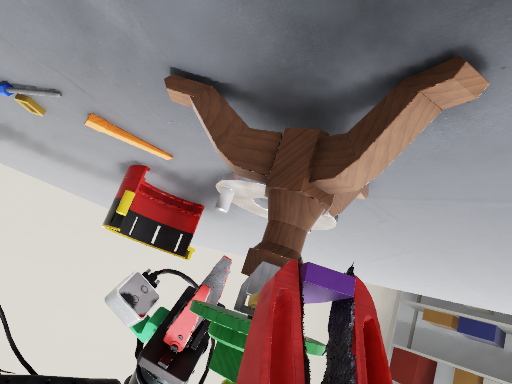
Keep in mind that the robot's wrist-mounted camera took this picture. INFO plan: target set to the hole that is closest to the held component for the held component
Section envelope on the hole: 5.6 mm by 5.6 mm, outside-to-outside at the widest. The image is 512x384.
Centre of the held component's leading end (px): (251, 301)
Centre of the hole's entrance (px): (250, 301)
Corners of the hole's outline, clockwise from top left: (246, 293), (258, 297), (254, 310), (242, 305)
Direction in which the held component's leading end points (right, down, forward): [-0.32, 0.34, 0.88]
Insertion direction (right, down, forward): [-0.01, 0.27, 0.96]
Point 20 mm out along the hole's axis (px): (250, 301)
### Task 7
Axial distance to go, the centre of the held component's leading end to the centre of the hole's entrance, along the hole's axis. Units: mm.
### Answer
Hard to tell from nearly end-on: roughly 0 to 8 mm. A side view would settle it.
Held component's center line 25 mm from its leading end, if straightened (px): (251, 302)
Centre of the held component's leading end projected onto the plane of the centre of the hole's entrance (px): (251, 301)
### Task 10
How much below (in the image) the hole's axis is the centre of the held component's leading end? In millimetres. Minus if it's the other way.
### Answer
0.0
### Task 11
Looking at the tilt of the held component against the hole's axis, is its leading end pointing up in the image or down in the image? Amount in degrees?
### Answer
5 deg down
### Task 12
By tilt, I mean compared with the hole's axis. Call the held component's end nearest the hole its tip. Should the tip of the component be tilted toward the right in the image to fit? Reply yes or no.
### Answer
yes
